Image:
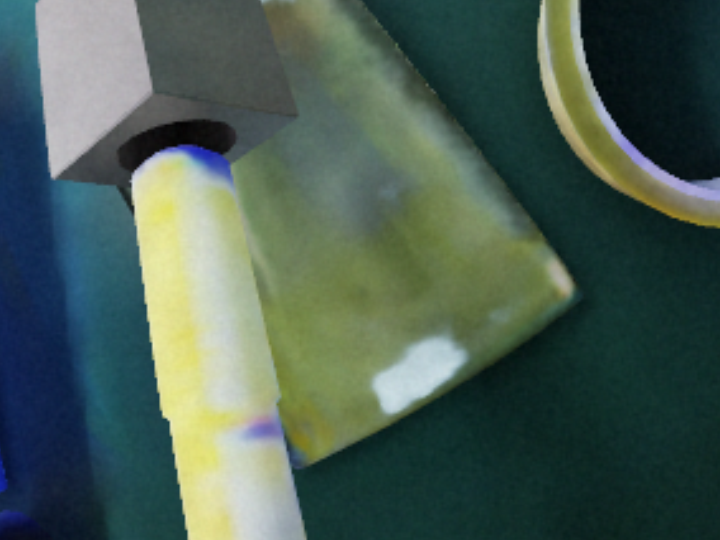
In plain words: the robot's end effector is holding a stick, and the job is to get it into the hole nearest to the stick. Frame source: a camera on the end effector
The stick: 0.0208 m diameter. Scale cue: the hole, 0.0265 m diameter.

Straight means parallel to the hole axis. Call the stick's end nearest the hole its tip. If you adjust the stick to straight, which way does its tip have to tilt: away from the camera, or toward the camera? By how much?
Toward the camera, 8 degrees
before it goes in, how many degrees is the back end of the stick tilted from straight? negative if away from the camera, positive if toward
+8°
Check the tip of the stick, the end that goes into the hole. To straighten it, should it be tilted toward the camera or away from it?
Toward the camera
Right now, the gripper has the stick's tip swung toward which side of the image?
Right
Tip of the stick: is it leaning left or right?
Right.
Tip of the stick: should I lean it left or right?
Left.
